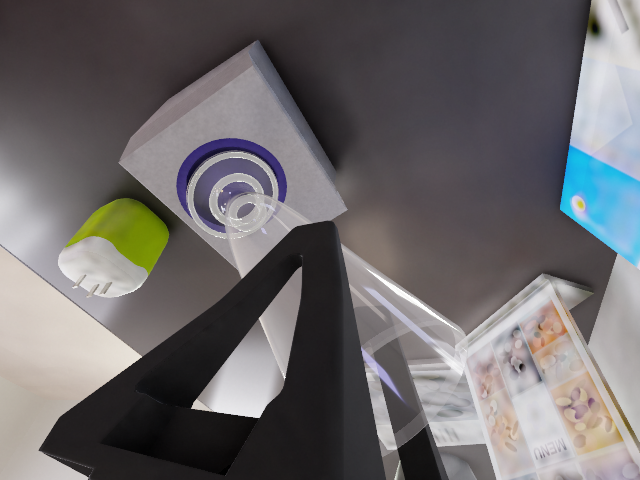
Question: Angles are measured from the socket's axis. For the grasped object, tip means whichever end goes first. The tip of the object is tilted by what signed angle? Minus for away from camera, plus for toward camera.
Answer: -8°
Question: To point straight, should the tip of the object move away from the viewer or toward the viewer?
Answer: toward
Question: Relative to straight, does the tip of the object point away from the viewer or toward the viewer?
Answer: away
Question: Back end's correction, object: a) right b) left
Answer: b
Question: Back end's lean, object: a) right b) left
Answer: a
